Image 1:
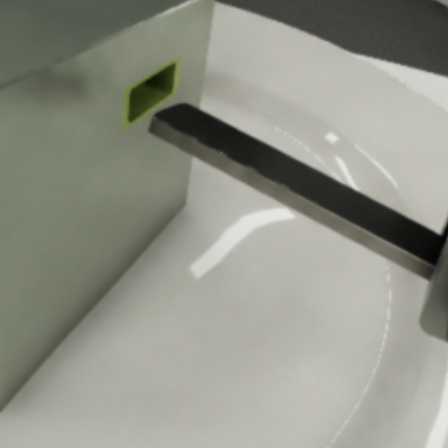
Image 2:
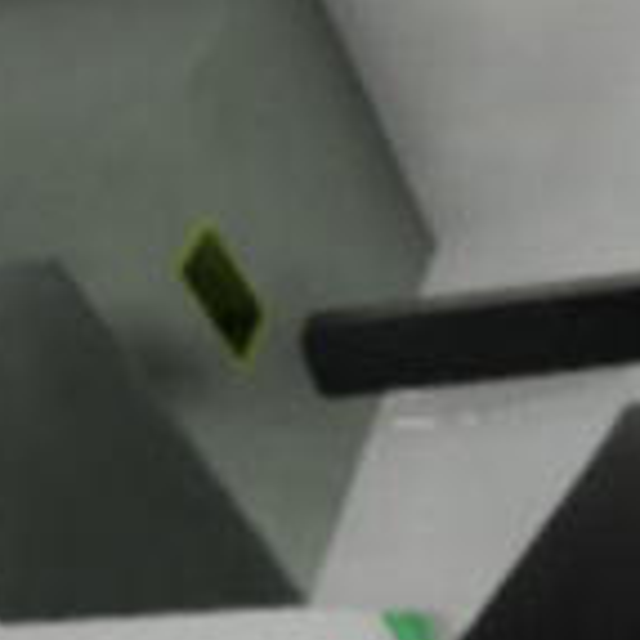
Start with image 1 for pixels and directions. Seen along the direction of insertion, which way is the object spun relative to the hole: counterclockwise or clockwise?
It's spun clockwise.
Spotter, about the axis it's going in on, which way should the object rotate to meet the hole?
Counterclockwise
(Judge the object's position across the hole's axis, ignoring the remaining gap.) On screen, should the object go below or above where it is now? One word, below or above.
above
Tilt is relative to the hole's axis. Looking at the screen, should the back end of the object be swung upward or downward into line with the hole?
upward
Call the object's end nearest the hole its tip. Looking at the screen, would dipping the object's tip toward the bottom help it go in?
Yes
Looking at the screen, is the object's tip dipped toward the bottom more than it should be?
No
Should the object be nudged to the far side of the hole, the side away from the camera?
Yes
